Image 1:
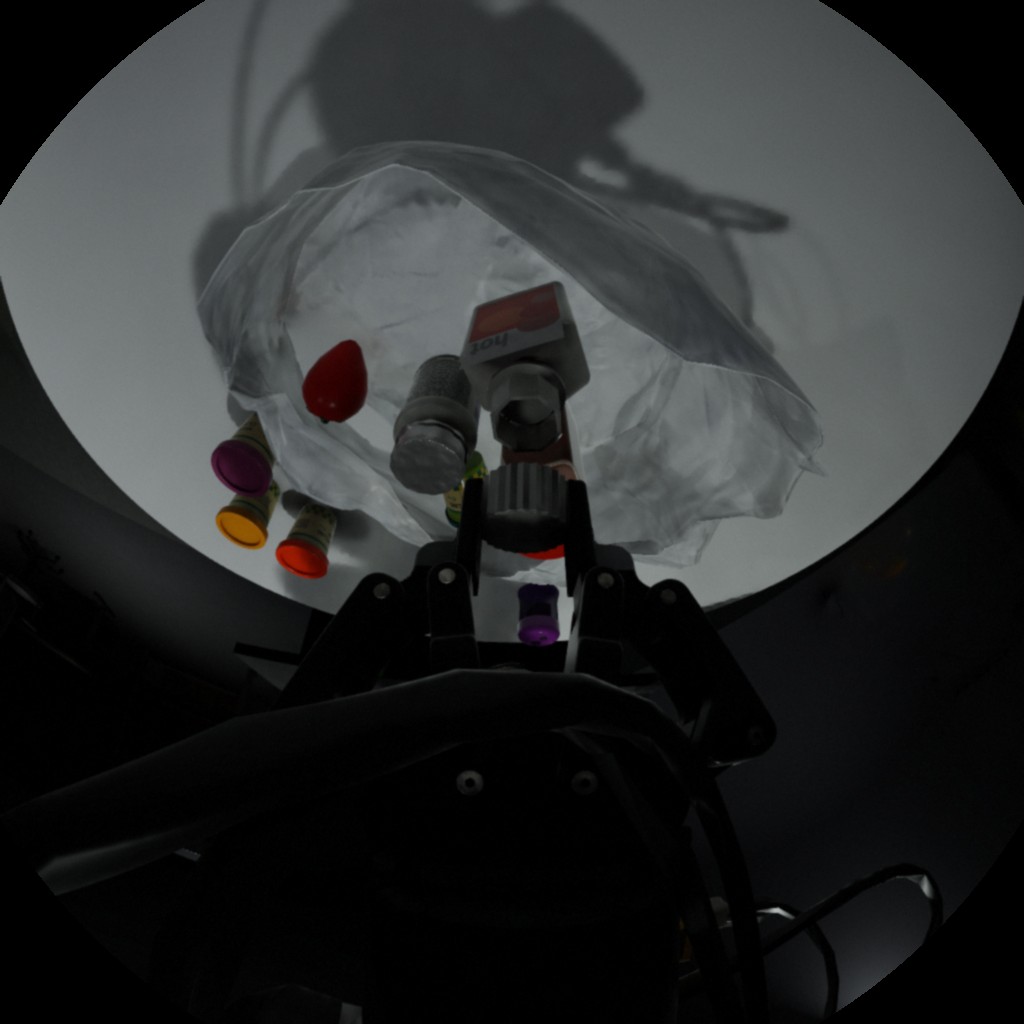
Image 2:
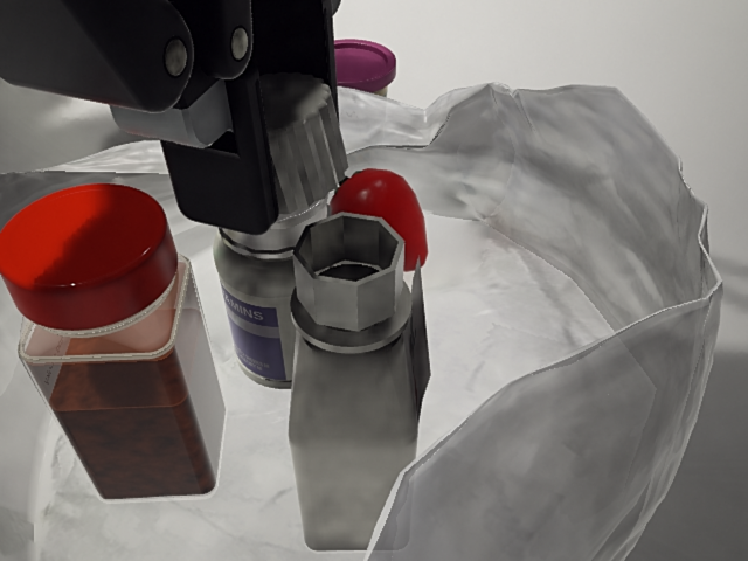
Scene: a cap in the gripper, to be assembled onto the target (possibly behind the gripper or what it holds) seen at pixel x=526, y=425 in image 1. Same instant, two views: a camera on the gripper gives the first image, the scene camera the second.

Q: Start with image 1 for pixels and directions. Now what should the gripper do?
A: Swing the cap's tail end 11° nearer to the camera, pivoting on its leading end. Move the cap 0.017 m nearer to the camera. Then guide it straight on.
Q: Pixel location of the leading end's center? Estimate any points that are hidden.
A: [525, 489]
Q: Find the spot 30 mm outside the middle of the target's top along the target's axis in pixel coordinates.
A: [526, 481]
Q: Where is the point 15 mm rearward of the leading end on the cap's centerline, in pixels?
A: [524, 525]
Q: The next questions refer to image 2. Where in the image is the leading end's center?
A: [279, 177]
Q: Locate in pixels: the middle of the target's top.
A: [349, 246]
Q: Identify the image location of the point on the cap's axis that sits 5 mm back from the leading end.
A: [273, 159]
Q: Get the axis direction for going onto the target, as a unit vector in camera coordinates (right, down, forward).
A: [0.00, 0.72, 0.70]
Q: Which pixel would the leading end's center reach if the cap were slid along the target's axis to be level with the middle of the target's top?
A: [286, 232]
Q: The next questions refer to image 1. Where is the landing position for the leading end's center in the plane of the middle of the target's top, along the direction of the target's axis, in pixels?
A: [525, 459]
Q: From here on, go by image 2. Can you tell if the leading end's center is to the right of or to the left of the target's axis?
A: Left
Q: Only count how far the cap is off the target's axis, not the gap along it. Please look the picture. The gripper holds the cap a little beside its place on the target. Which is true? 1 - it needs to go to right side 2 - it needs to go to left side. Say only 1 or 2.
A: 1
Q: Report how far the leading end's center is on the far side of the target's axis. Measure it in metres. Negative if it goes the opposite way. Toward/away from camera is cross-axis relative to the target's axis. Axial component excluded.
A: 0.007
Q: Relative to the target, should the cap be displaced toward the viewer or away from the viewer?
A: Toward the viewer
